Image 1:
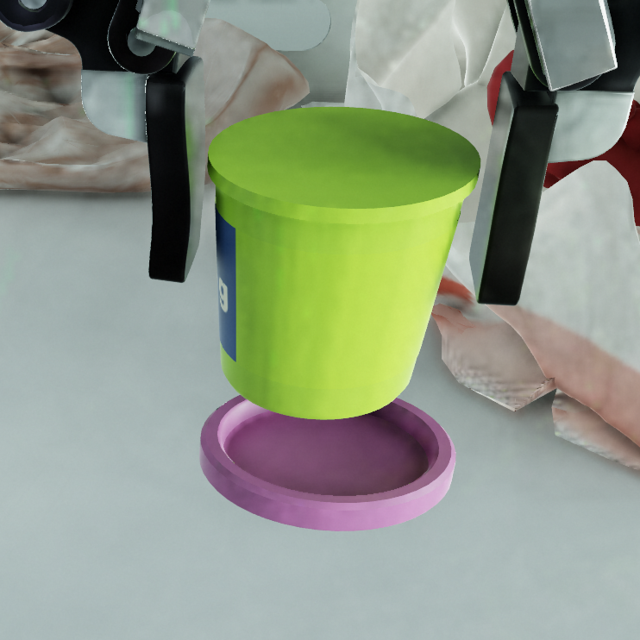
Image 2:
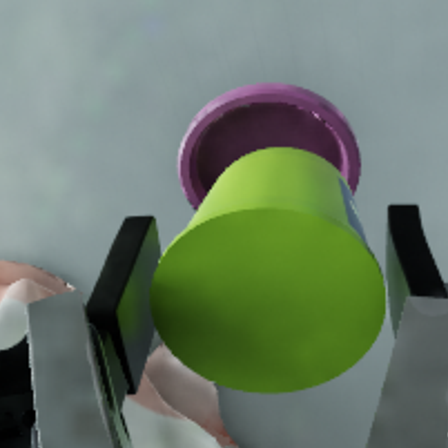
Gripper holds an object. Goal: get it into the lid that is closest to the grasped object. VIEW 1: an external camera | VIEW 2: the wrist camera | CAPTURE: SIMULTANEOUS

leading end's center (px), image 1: x=314, y=368
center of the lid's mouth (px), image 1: x=326, y=437
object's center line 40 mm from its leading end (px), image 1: x=329, y=186
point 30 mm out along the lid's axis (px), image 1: x=338, y=303
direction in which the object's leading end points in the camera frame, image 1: [0.03, 0.82, 0.57]
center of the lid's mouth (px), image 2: x=268, y=171
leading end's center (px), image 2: x=281, y=209
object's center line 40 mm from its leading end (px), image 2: x=276, y=290
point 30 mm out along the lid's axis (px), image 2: x=264, y=230
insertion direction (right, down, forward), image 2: [-0.01, -0.41, 0.91]
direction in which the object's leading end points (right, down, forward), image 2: [0.00, -0.31, 0.95]
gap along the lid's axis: 13.1 mm
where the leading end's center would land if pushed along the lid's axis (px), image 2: x=282, y=185
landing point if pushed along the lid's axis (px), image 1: x=310, y=424
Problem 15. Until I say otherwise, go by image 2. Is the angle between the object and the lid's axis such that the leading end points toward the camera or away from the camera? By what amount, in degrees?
away, 6°
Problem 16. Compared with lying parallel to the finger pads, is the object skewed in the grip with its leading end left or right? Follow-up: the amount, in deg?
0°
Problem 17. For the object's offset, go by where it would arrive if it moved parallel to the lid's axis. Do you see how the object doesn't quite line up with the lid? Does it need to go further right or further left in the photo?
It needs to go further left.
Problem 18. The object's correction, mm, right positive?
-3.9 mm
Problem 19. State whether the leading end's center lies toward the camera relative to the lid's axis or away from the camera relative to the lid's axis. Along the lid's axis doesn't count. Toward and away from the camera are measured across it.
away
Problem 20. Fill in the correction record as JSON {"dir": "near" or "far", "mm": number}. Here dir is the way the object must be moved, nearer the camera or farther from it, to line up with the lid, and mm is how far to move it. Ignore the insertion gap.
{"dir": "near", "mm": 4.2}
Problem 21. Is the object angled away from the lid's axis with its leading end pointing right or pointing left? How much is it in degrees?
right, 1°
